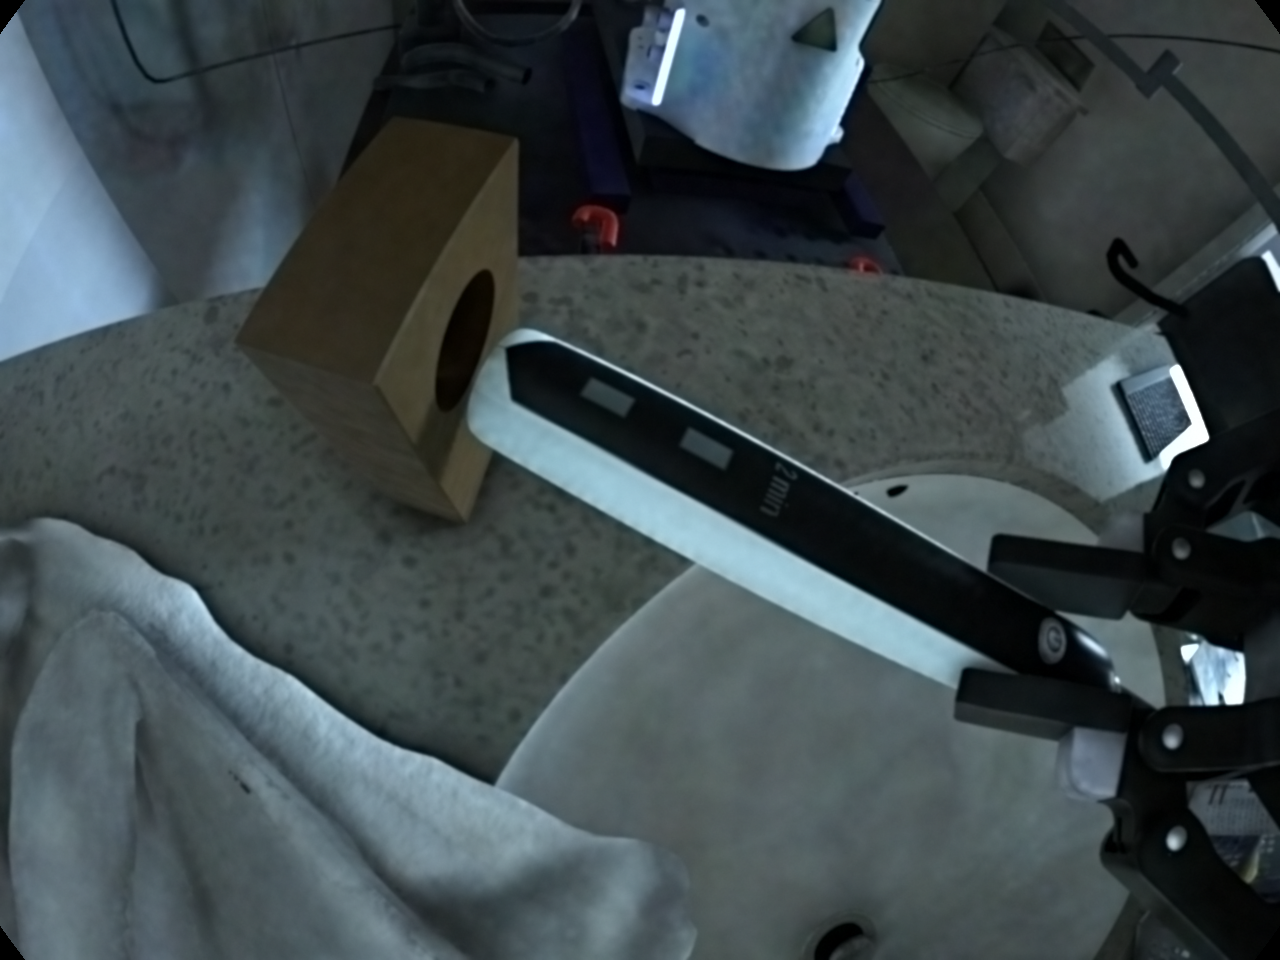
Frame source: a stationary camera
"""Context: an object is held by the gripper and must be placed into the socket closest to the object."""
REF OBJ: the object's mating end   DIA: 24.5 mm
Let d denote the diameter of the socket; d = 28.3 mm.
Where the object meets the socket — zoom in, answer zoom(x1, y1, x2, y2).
zoom(280, 150, 810, 680)
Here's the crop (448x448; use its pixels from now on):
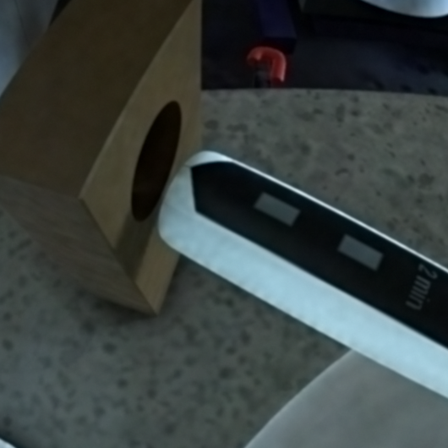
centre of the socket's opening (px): [157, 161]
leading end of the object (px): [184, 195]
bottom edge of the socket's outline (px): [139, 223]
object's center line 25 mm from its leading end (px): [281, 244]
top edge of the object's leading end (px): [206, 149]
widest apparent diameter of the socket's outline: 126 px
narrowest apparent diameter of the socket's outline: 36 px
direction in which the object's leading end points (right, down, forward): [-0.89, -0.46, 0.03]
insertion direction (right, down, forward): [-0.95, -0.30, -0.10]
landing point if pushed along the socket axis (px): [155, 186]
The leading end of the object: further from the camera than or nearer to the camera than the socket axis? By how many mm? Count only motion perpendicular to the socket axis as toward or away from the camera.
4.1 mm further
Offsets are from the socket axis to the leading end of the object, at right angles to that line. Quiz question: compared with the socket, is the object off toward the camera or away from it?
Away from it
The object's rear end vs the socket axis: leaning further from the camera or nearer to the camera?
nearer
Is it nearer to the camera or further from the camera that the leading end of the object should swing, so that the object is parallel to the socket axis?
nearer
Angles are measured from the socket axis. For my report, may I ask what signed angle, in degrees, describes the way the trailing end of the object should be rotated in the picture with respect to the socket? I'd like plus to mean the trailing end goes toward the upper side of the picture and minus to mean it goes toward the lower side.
+8.5°
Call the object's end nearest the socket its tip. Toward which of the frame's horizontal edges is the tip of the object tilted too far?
Toward the top edge
